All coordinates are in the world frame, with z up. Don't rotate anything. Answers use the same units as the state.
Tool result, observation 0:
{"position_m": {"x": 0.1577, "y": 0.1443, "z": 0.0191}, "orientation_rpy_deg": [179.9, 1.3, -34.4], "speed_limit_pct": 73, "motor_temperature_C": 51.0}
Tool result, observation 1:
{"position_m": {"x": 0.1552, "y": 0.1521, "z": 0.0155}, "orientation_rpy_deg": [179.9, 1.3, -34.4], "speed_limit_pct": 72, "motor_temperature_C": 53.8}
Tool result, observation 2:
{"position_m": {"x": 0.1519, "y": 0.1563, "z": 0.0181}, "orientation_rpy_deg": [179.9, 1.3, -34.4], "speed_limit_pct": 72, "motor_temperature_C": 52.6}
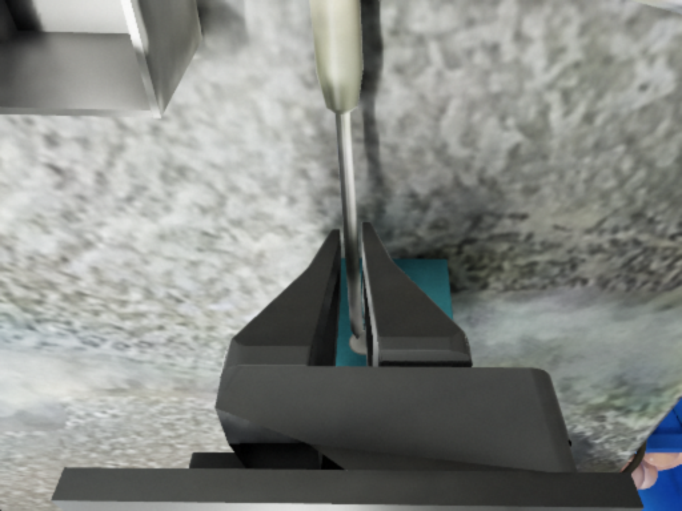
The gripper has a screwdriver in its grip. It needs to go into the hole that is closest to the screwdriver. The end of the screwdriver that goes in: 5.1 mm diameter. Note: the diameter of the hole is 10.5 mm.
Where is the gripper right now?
{"x": 0.1519, "y": 0.1563, "z": 0.0181}
